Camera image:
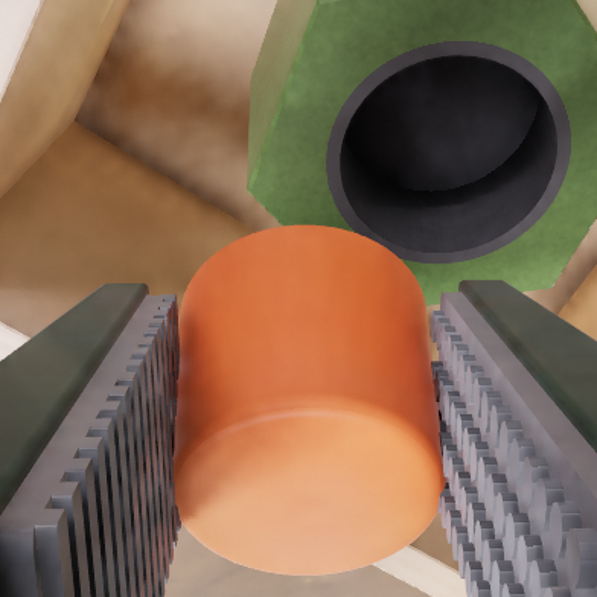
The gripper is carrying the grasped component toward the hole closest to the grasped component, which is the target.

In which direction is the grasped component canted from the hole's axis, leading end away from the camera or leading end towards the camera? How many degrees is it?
4° towards
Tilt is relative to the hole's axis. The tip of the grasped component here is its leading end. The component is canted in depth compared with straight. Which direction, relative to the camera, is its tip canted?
Toward the camera
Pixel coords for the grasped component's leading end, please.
(303, 324)
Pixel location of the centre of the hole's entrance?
(448, 161)
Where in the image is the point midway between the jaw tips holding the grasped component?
(306, 400)
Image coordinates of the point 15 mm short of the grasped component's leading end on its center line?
(306, 425)
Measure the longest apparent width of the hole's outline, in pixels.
221
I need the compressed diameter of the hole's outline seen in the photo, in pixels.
192
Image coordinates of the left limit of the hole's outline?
(340, 174)
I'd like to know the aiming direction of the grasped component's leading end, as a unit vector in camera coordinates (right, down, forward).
[-0.03, -0.81, 0.58]
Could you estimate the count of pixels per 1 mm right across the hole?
7.8
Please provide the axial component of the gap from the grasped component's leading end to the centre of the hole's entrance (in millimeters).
32.3
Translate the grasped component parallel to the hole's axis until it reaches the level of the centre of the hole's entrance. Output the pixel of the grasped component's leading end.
(300, 165)
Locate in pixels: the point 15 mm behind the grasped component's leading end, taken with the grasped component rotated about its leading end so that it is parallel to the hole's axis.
(305, 417)
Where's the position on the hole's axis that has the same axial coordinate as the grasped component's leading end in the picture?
(475, 319)
